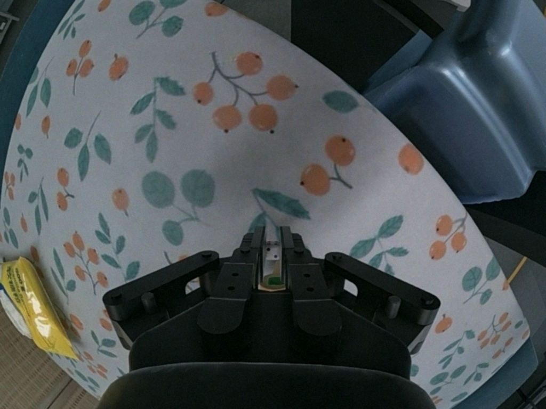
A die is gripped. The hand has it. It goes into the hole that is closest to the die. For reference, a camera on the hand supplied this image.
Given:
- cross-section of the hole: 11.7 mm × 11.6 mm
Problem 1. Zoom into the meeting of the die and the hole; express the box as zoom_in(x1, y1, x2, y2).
zoom_in(240, 220, 340, 320)
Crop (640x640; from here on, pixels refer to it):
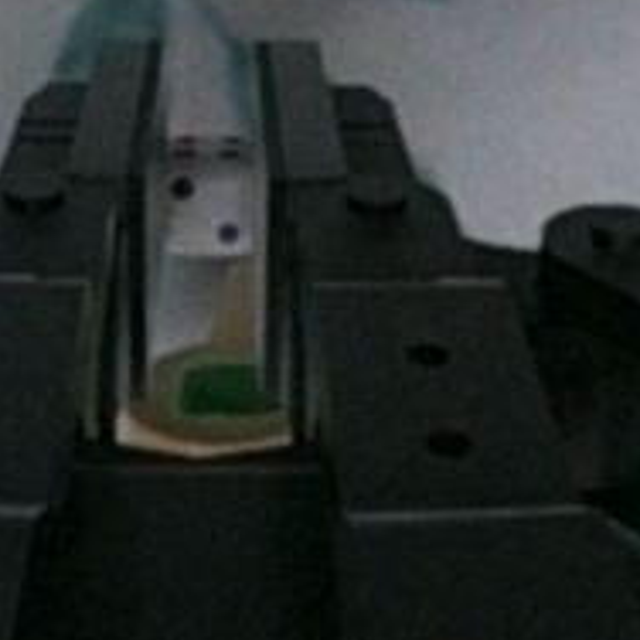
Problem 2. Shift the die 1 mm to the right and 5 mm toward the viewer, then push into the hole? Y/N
No. Tilt the die's tail end 5° to the left and 3° toward the viewer, pivoting on its leading end. Then make that move, and slide it straight in.
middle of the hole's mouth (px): (233, 388)
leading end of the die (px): (207, 242)
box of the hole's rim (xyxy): [175, 361, 287, 417]
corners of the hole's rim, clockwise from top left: (184, 365), (287, 361), (285, 413), (175, 417)
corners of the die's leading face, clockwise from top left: (162, 224), (257, 226), (255, 261), (155, 258)
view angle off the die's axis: 69°
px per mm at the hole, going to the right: 9.2
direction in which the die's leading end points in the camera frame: [-0.01, 0.99, 0.13]
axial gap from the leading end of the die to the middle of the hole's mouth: 16 mm
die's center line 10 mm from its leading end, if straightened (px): (200, 157)
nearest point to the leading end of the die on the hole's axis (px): (223, 259)
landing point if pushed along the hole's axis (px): (218, 369)
